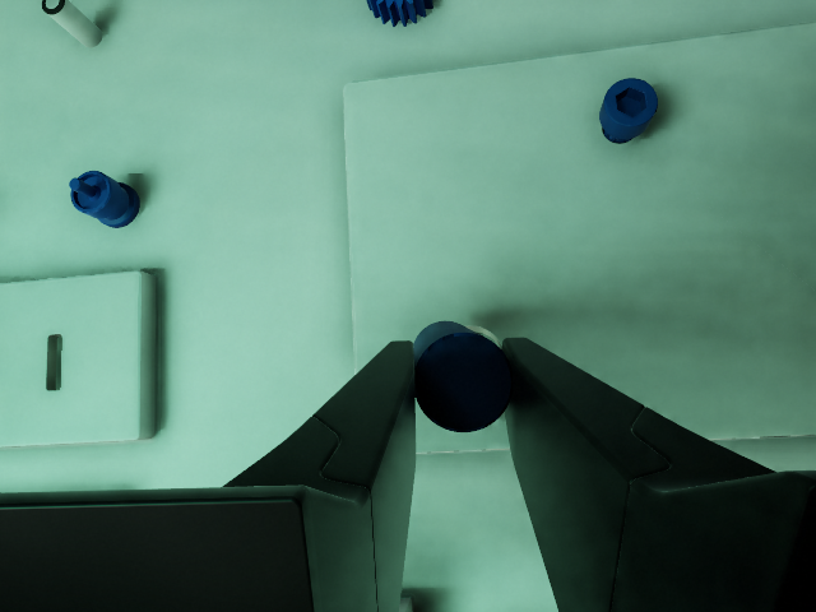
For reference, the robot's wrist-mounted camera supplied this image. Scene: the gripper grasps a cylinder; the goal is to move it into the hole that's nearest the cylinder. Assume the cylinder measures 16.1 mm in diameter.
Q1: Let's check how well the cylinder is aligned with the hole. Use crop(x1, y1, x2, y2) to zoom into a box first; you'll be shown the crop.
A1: crop(350, 270, 540, 460)
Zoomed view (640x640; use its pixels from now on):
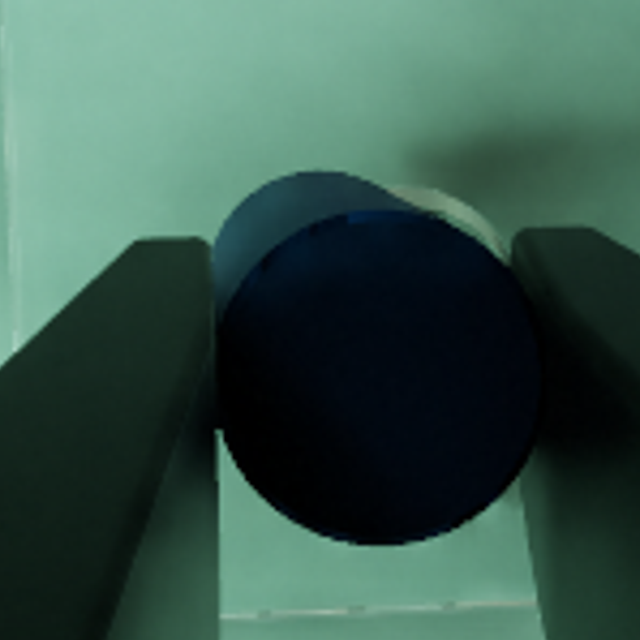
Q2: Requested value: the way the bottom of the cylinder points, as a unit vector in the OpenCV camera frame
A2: [0.00, -0.02, 1.00]
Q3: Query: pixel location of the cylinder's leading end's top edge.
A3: (319, 169)
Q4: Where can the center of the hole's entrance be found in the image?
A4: (405, 296)
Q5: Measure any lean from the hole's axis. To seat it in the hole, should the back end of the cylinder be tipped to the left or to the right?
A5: left
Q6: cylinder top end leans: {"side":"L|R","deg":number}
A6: {"side":"R","deg":8}
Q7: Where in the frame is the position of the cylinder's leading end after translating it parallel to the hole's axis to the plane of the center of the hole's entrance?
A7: (335, 296)
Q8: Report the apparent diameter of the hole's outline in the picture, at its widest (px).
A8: 219 px
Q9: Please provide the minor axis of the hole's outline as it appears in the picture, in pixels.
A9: 215 px
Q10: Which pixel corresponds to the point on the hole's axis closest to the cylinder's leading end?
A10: (396, 283)
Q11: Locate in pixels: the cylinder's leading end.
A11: (319, 283)
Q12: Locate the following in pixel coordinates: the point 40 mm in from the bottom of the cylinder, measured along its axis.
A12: (365, 355)
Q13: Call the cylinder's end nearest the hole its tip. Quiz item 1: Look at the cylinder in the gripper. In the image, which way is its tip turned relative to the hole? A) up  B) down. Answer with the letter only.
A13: A
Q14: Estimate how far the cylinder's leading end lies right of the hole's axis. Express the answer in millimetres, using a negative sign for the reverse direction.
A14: -5.4
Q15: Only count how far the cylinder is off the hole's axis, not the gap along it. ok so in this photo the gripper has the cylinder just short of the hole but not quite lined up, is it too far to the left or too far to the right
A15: too far to the left
